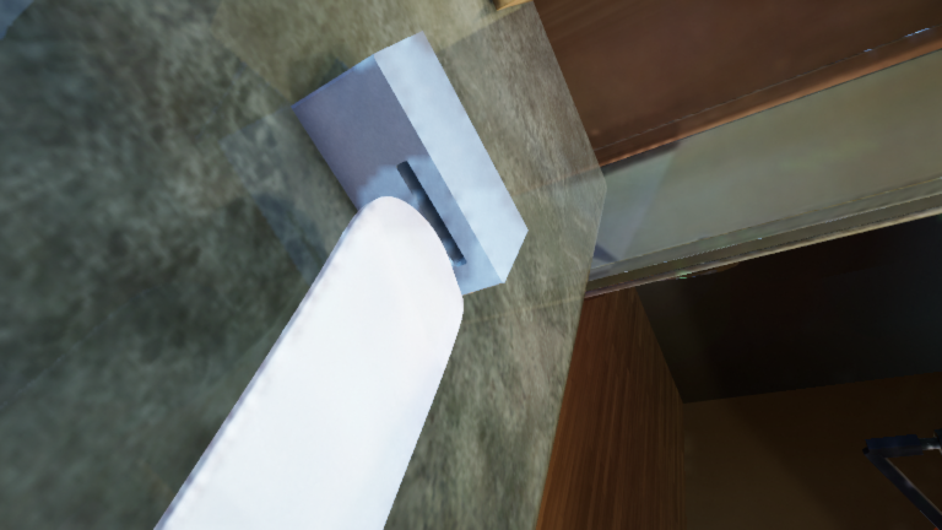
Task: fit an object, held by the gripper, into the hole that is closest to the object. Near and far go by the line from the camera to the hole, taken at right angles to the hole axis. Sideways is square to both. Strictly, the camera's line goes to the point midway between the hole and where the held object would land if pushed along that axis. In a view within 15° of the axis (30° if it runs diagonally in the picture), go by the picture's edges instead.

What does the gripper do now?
Swing the object's back end 4° left and 7° to the far side, pivoting on its leading end. Move the object 3 mm left and 15 mm to the far side. Then guide it straight in.
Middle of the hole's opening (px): (432,216)
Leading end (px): (432,236)
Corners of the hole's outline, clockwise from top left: (395,165), (407,160), (467,263), (455,267)
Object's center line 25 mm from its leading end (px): (407,284)
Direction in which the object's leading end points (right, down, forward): [0.17, -0.48, 0.86]
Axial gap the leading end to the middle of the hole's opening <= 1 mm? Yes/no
No
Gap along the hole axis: 30 mm
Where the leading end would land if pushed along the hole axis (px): (466,190)
